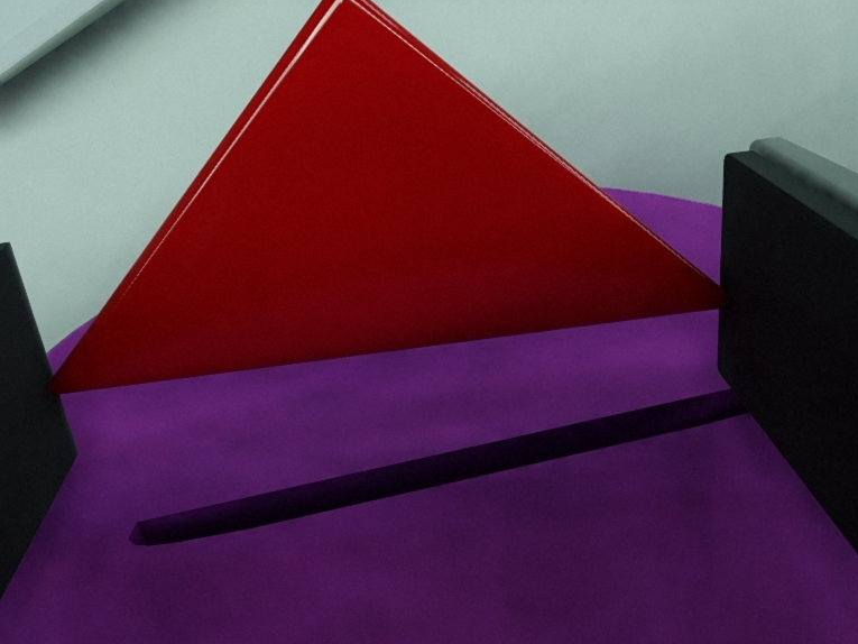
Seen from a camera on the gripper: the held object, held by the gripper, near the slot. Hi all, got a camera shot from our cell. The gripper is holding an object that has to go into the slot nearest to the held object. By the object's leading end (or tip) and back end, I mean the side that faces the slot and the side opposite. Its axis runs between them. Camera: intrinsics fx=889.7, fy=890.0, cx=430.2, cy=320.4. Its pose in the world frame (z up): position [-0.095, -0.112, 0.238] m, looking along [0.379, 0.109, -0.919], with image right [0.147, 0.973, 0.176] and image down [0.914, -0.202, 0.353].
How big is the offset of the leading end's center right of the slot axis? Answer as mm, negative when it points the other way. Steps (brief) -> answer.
Leading end at (393, 349), slot at (475, 461)
Gap along the axis ≈ 14.0 mm
Pushed straight in, it lands at (407, 434)
Its miss has a component of 63.9 px left
Scale that way ≈ 7.93 px/mm
Offset = 63.9 / 7.93 = 8.1 mm
Answer: -8.1
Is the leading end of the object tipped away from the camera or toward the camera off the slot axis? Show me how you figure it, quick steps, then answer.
Leading end at (393, 349)
30 mm back along its center line: (357, 100)
If it were straight, that would be at (356, 114)
The difference has a component of 17.2 px away from the camera
At about 3.86 px/mm, that's 17.2 / 3.86 = 4.5 mm
Its back end leans asin(4.5 / 30) = 9° that way, so its leading end points toward the camera
Answer: Toward
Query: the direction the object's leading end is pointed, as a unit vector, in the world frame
[0.99, -0.02, -0.10]
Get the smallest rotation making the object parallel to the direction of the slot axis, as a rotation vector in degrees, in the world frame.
[0, 8, 1]
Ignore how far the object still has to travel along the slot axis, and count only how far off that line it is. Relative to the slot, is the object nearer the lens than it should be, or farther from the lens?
Farther
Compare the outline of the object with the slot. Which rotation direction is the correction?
Counterclockwise
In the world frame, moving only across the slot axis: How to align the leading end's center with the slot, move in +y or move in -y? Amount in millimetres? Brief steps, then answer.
Move right ≈ 8.1 mm, along [0.03, 0.99, 0.12]
Move away from the camera ≈ -6.3 mm, along [-0.24, 0.13, -0.96]
y: 8.1 × 0.99 + -6.3 × 0.13 = 7.2 mm
Answer: +y, 7.2 mm
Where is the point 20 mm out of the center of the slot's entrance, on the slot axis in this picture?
(462, 332)
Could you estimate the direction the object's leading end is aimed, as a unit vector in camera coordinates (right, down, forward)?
[0.10, 0.88, 0.47]
